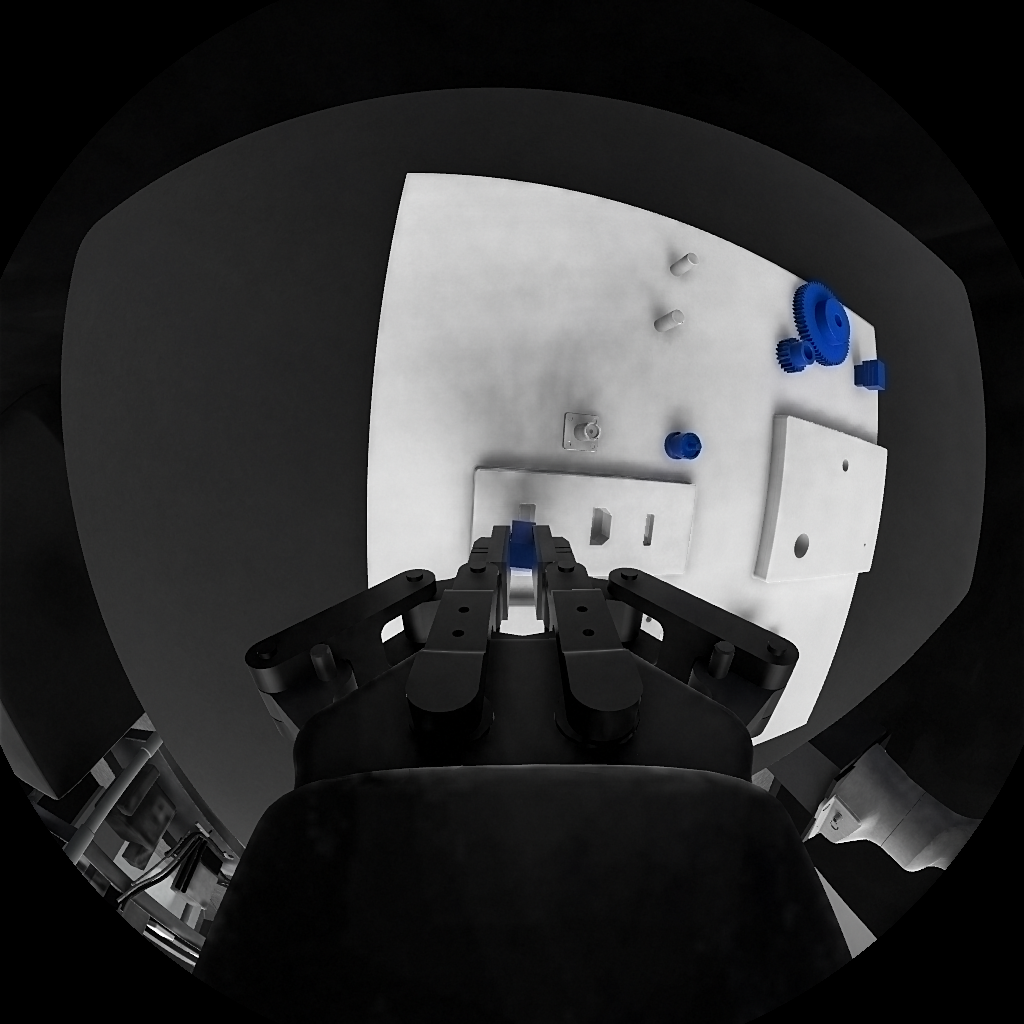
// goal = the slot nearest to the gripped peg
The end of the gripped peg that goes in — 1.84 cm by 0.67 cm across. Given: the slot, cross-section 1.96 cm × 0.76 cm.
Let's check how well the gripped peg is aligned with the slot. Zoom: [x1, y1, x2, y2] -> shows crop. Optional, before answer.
[460, 490, 590, 620]
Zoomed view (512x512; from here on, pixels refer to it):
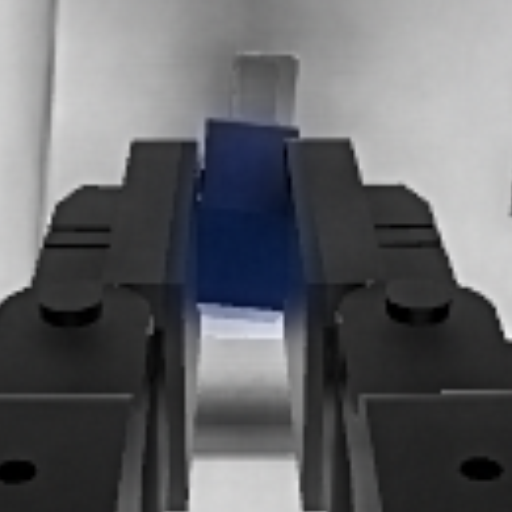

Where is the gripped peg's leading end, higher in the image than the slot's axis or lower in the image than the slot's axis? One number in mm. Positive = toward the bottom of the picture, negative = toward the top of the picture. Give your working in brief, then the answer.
Leading end at [241, 199], slot at [261, 136]
Gap along the axis ≈ 7.2 mm
Pushed straight in, it lands at [230, 184]
Its miss has a component of 47.2 px toward the bottom of the picture
Scale that way ≈ 8.3 px/mm
Offset = 47.2 / 8.3 = 5.7 mm
Final answer: +5.7

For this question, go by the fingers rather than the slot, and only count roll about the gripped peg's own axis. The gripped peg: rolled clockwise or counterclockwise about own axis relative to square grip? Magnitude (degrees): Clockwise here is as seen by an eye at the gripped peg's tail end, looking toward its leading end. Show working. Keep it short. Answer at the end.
Across its leading end, its midline runs from [212, 196] to [270, 202]
Square in the fingers, that would run from [211, 199] to [271, 198]
So it's rolled about 7° clockwise
Final answer: 7° clockwise

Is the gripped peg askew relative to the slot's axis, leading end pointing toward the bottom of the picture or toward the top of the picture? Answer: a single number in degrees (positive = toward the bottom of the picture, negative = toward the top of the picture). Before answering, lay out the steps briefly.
Leading end at [241, 199]
20 mm back along its center line: [242, 244]
If it were straight, that would be at [276, 246]
The difference has a component of 2.7 px toward the top of the picture
At about 9.55 px/mm, that's 2.7 / 9.55 = 0.3 mm
Its tail end leans asin(0.3 / 20) = 1° that way, so its leading end points toward the bottom of the picture
Final answer: +1

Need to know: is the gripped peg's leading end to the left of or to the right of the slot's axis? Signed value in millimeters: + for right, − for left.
-3.6

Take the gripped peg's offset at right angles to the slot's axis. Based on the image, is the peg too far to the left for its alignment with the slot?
Yes

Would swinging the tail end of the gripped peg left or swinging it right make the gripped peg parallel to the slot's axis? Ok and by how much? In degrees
10° right

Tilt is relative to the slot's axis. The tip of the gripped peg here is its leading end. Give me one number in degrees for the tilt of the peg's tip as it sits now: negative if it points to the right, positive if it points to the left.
-10°

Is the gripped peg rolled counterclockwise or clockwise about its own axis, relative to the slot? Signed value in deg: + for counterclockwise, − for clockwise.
-2

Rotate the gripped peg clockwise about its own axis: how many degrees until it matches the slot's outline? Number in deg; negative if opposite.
-2
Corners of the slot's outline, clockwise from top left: [235, 52], [299, 55], [286, 217], [223, 216]
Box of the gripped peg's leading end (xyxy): [203, 116, 280, 279]
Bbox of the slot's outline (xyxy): [223, 52, 299, 217]
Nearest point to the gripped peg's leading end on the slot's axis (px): [273, 148]
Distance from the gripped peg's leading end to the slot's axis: 6.8 mm
